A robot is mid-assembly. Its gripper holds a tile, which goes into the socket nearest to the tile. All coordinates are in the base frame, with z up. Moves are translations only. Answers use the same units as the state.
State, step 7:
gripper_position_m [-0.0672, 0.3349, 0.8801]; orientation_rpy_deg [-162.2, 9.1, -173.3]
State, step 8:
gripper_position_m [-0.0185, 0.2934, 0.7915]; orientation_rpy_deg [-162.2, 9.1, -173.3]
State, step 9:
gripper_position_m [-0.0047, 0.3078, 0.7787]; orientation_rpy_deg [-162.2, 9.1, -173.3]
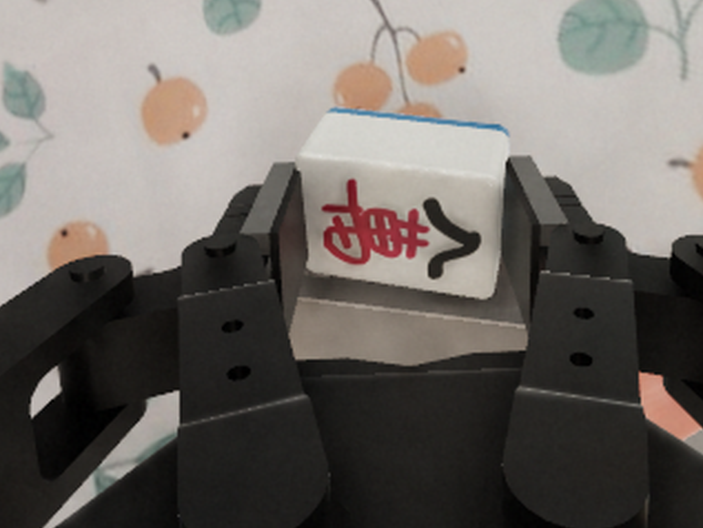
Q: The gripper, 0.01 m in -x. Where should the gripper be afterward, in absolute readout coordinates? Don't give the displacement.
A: [-0.0147, 0.3078, 0.7787]
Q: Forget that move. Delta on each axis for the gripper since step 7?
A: [0.0625, -0.0271, -0.1014]
